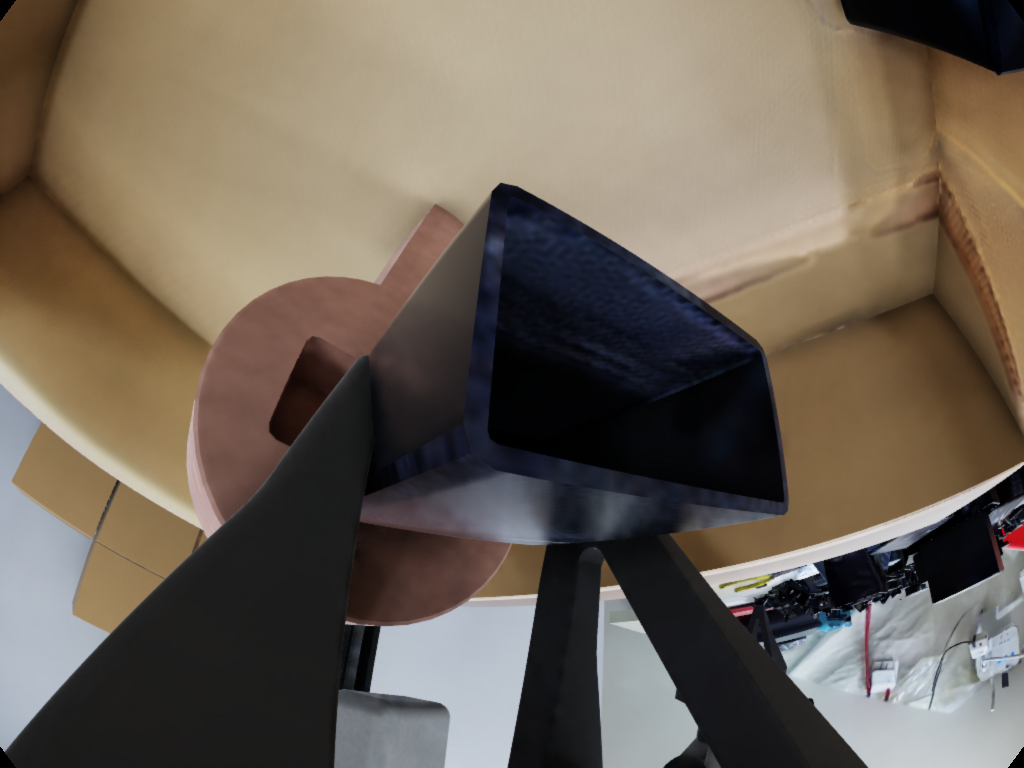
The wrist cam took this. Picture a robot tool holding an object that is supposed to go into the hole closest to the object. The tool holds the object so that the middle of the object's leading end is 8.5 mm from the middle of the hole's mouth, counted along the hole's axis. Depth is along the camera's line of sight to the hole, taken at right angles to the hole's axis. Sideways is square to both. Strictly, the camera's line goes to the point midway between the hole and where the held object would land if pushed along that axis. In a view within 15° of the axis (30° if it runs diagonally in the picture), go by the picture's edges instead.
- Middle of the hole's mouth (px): [386, 429]
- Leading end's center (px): [446, 472]
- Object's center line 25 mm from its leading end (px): [524, 443]
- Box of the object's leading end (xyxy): [320, 382, 543, 546]
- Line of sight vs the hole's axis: 36°
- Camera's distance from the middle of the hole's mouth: 8.6 cm
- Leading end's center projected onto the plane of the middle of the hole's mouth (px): [422, 484]
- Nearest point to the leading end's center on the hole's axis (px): [408, 413]
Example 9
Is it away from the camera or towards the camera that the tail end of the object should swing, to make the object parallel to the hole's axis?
Away
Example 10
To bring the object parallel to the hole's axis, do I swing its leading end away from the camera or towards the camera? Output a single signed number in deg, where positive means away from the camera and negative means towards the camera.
-14
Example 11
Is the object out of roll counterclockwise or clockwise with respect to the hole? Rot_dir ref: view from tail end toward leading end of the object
Counterclockwise
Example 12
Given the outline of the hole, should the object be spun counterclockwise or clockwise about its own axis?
Clockwise
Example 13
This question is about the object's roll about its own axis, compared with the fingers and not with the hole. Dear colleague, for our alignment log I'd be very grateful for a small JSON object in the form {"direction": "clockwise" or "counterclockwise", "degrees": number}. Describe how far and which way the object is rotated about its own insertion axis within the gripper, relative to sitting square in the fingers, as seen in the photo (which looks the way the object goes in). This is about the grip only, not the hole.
{"direction": "counterclockwise", "degrees": 9}
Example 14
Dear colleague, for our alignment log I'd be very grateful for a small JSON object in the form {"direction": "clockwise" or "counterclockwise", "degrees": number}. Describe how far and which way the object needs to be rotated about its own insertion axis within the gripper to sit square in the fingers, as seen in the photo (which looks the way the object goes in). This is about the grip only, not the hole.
{"direction": "clockwise", "degrees": 9}
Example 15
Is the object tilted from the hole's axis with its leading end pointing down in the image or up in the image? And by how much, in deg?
Up, 1°
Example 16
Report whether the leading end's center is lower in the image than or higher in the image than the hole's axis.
Lower
